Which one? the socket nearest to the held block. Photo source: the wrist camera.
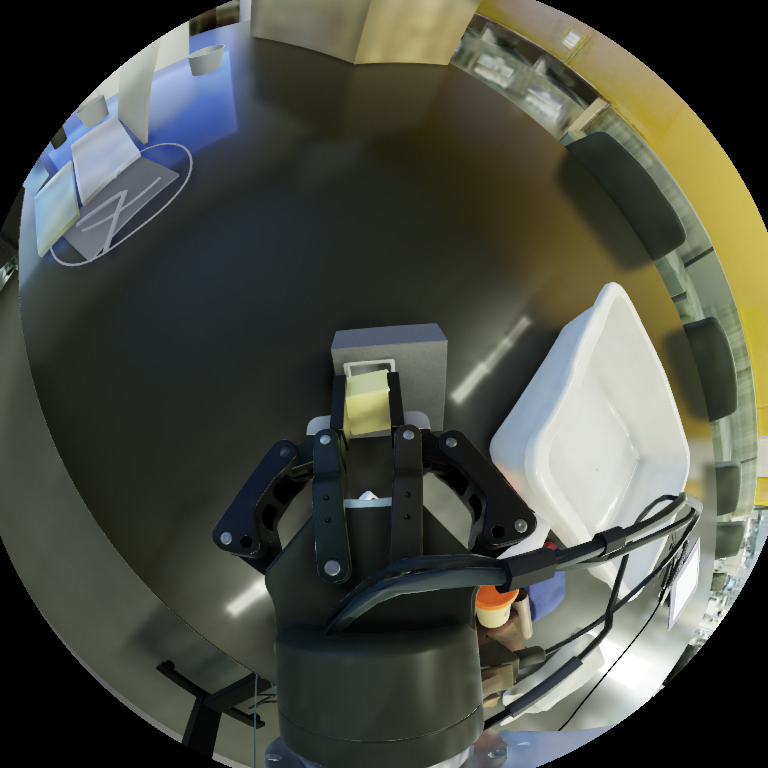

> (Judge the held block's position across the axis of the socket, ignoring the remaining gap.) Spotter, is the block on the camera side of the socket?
Yes
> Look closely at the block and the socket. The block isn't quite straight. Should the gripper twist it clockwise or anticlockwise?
clockwise
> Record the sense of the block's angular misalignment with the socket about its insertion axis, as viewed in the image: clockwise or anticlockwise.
anticlockwise
